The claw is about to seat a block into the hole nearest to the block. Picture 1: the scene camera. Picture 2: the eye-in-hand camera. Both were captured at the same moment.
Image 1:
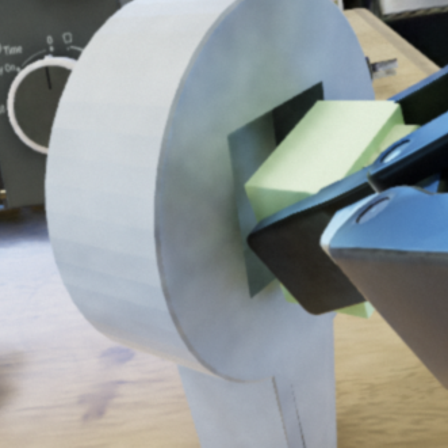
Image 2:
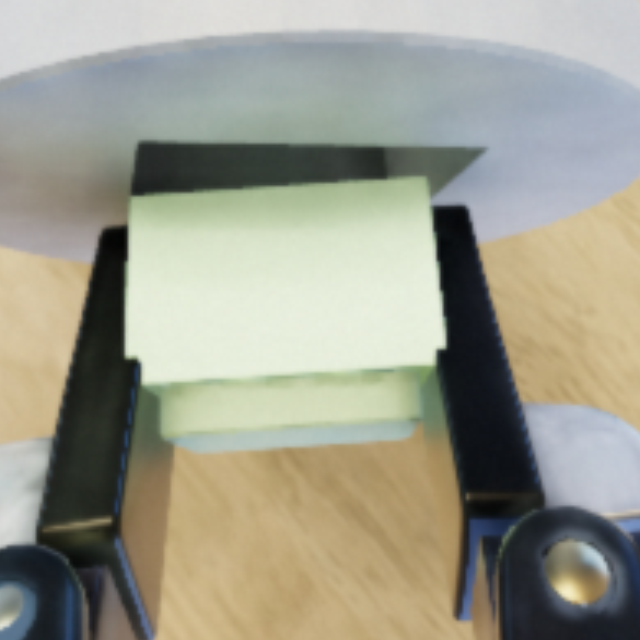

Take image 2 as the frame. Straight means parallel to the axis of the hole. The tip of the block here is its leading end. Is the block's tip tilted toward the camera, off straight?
No.

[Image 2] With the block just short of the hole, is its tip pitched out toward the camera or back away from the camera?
Back away from the camera

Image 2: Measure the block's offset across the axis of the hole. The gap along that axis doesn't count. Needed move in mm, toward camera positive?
3.1 mm
